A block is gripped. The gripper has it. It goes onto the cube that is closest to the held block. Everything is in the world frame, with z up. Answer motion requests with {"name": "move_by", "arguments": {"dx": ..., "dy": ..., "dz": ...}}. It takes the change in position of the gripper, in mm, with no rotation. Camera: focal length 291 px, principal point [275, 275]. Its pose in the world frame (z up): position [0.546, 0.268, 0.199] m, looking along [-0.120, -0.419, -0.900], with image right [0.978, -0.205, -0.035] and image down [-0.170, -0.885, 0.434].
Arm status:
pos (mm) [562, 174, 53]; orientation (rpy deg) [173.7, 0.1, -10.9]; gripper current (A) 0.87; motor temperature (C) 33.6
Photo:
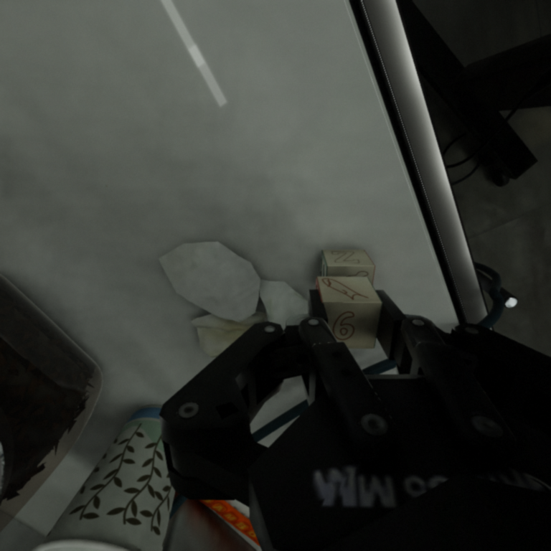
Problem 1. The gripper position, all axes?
[562, 174, 53]
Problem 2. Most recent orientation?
[173.7, 0.1, -10.9]
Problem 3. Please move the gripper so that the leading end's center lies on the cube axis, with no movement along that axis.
{"name": "move_by", "arguments": {"dx": 8, "dy": 0, "dz": 0}}
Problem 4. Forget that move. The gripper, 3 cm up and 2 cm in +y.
{"name": "move_by", "arguments": {"dx": 0, "dy": 20, "dz": 30}}
